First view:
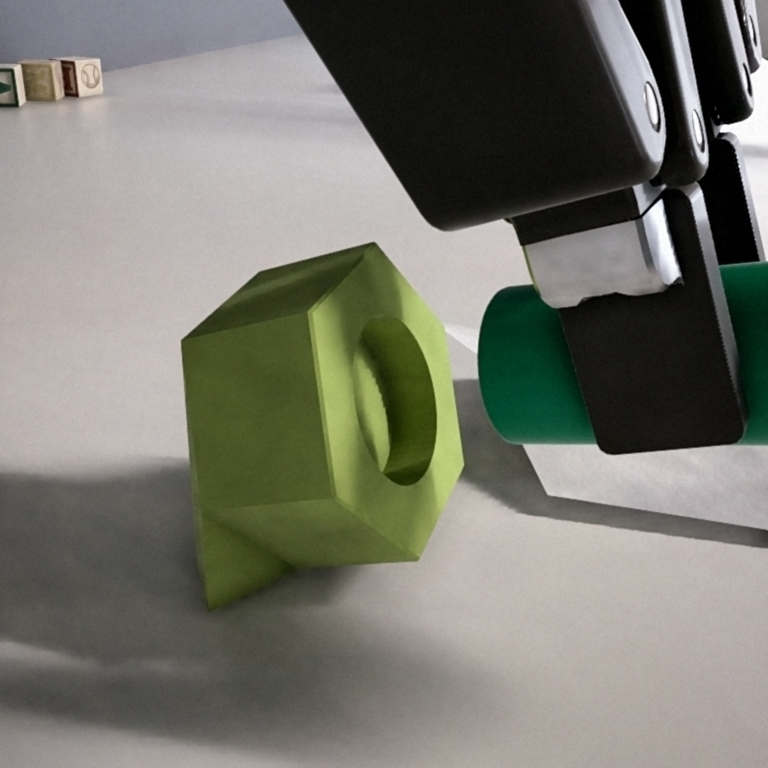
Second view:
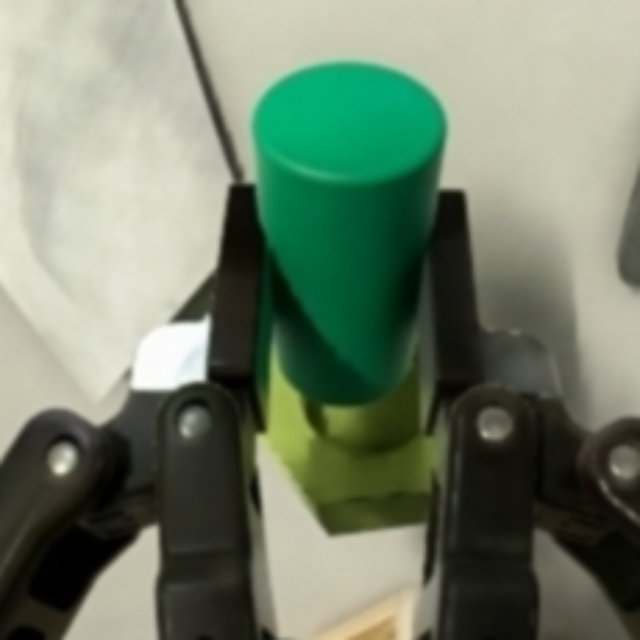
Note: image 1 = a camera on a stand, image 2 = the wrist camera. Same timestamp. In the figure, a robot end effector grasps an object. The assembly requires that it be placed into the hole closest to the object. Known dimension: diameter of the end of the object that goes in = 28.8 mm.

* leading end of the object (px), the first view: (509, 365)
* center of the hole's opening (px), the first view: (398, 399)
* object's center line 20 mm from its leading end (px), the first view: (617, 360)
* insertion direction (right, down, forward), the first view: [-0.87, 0.15, 0.47]
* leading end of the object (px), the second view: (343, 350)
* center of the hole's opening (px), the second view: (368, 388)
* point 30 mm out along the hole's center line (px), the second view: (359, 323)
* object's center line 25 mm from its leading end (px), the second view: (345, 273)
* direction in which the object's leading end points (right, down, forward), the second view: [-0.09, 0.62, 0.78]
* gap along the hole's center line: 22.1 mm
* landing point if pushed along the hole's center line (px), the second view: (352, 395)
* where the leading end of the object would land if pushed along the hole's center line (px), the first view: (403, 383)

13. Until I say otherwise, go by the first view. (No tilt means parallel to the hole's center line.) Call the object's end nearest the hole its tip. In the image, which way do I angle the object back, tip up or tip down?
Tip down

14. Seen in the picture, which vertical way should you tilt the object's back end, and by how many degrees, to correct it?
Up, 6.2°

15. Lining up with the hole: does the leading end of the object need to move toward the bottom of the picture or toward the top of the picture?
down

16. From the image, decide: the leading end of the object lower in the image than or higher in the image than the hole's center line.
higher

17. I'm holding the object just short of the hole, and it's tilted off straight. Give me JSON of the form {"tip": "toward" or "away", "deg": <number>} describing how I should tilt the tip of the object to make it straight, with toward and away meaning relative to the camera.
{"tip": "toward", "deg": 3.7}

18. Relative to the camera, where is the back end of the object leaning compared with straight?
Toward the camera

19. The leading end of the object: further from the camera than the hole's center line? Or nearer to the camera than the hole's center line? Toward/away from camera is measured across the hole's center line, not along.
further

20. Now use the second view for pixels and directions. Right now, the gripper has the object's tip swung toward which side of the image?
Left

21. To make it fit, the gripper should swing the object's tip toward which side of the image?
Right
